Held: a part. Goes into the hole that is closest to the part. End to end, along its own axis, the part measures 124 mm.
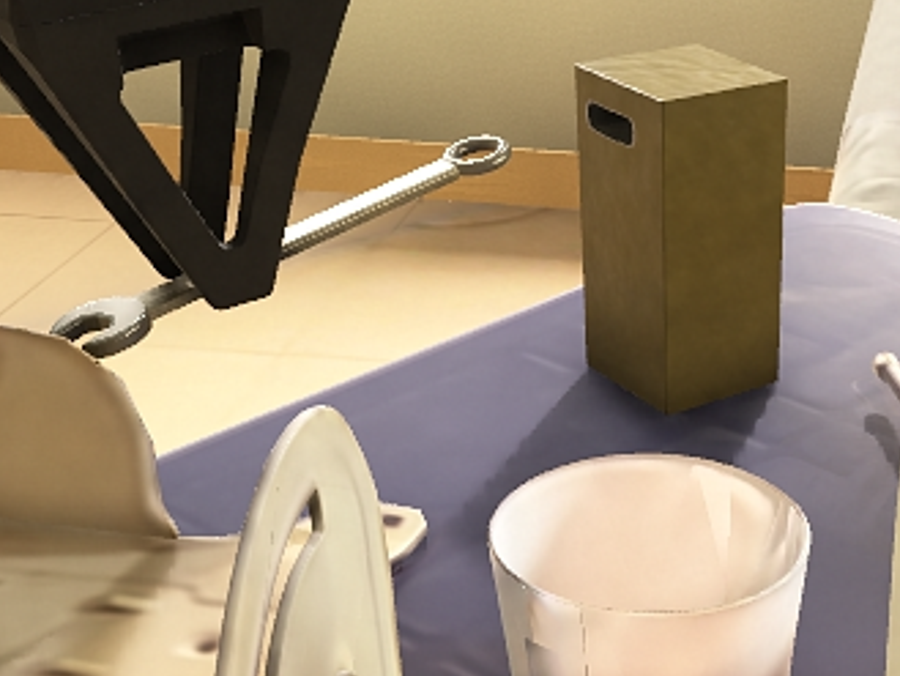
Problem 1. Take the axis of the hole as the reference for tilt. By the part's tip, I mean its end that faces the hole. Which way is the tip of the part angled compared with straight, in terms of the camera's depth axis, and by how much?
Toward the camera, 2°
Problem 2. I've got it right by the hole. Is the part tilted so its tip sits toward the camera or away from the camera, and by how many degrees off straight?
Tip toward the camera, 2°
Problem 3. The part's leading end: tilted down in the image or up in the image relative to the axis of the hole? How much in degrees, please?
12° up
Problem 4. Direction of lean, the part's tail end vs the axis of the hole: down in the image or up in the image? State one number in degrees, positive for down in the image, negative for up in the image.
12
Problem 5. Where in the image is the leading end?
(505, 142)
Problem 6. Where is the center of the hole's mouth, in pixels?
(610, 124)
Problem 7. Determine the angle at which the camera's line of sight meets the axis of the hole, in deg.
58
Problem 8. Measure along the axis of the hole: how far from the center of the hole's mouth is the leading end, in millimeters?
32.3 mm
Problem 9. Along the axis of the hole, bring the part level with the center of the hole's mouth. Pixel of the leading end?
(610, 123)
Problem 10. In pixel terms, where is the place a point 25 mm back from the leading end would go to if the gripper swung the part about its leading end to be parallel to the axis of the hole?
(419, 158)
